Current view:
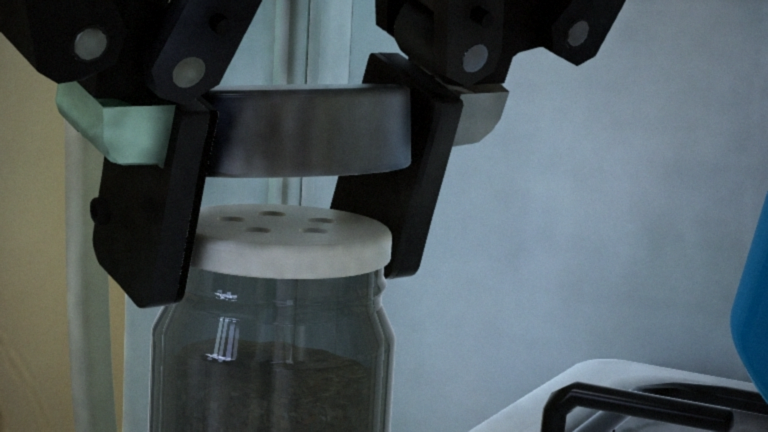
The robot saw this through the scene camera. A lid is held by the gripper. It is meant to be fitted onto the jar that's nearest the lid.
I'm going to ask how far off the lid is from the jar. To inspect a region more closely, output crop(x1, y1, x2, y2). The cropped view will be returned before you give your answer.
crop(50, 30, 440, 420)
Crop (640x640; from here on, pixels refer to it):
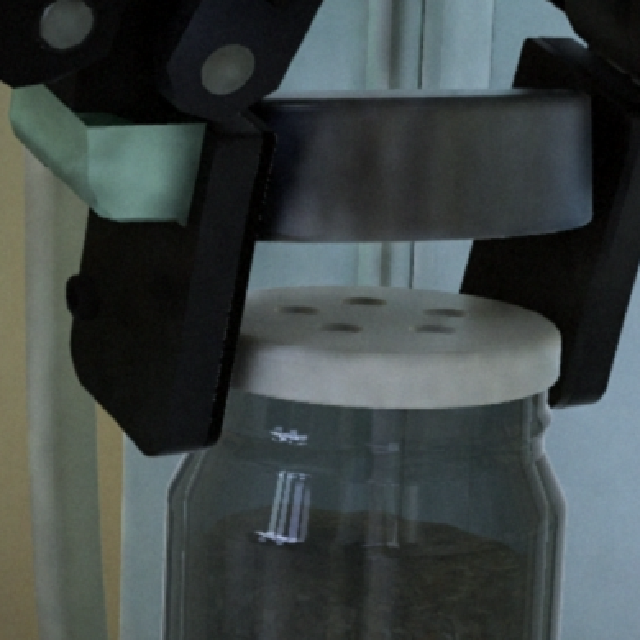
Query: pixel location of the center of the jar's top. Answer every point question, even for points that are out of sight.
(376, 315)
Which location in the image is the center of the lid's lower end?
(385, 226)
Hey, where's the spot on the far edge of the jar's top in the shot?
(377, 282)
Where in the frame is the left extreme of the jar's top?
(188, 307)
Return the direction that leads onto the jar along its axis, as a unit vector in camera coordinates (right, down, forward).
[-0.05, 0.98, 0.18]
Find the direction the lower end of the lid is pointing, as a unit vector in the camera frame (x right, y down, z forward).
[0.02, 0.99, 0.11]
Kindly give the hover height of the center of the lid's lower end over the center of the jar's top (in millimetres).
9.5 mm
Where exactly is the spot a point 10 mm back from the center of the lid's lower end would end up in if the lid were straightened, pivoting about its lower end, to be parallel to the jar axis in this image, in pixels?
(389, 132)
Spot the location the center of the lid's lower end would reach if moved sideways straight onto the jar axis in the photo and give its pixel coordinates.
(379, 226)
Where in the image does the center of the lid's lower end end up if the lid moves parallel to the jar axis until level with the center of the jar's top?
(381, 315)
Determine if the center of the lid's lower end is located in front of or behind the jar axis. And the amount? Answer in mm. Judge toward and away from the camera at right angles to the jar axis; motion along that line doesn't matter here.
Behind, 0.1 mm
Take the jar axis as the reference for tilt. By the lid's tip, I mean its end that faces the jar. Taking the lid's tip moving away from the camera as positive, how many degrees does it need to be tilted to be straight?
5°
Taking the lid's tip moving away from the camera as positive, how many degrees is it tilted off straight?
-5°
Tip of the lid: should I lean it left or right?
Left.
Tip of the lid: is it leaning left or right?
Right.
